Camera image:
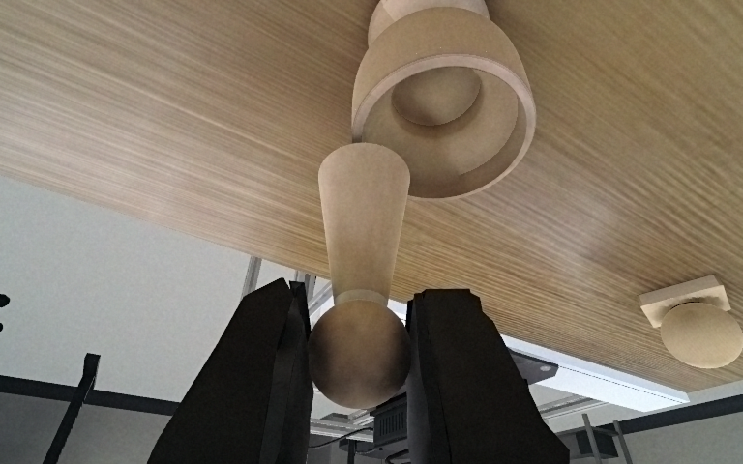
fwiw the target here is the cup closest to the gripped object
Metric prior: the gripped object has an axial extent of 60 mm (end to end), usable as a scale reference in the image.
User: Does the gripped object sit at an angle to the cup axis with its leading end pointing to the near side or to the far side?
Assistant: Far side
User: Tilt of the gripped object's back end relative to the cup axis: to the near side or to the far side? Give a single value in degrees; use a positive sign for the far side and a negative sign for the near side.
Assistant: -2
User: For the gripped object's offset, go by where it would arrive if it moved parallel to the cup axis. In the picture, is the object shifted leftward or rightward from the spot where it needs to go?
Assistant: It's shifted leftward.
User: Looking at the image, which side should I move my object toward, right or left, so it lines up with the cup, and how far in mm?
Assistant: Right, 21 mm
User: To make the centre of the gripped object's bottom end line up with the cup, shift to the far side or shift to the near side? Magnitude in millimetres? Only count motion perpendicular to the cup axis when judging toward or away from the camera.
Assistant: Near side, 7 mm
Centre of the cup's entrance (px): [442, 141]
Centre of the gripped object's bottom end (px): [364, 179]
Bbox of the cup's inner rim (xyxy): [361, 65, 526, 197]
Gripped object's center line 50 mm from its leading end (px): [359, 354]
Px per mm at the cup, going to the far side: 3.0
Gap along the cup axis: 5 mm
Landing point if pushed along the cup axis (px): [364, 166]
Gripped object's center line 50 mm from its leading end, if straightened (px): [358, 358]
